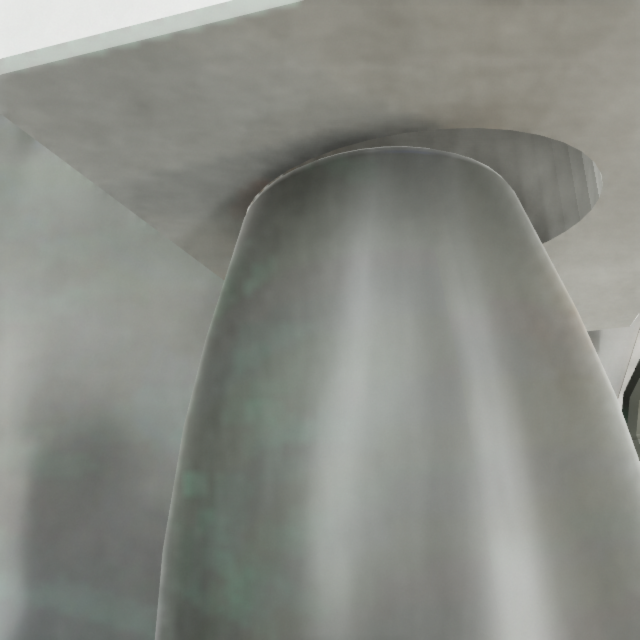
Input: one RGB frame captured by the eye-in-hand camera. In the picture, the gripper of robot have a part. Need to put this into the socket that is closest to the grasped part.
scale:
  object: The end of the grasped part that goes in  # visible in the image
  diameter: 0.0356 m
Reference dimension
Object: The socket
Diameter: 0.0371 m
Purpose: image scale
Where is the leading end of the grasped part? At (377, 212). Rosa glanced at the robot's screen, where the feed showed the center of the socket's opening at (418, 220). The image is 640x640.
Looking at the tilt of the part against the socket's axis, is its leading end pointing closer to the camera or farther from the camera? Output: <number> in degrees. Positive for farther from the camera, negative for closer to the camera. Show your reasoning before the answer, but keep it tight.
If it were straight, the part would be seen about 66° from end-on
It's seen about 62° from end-on
Its tail end leans 66 - 62 = 4° closer to the camera, so its leading end points farther from the camera
Answer: 4
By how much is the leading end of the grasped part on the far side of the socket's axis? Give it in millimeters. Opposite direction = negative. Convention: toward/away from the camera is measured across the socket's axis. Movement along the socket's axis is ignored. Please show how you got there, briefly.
Leading end at (377, 212), socket at (418, 220)
Gap along the axis ≈ 2.5 mm
Pushed straight in, it lands at (375, 188)
Its miss has a component of 37.0 px closer to the camera
Scale that way ≈ 4.09 px/mm
Offset = 37.0 / 4.09 = 9.0 mm
Answer: -9.0
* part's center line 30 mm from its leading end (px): (404, 544)
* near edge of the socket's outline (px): (415, 131)
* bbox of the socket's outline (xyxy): [244, 128, 601, 277]
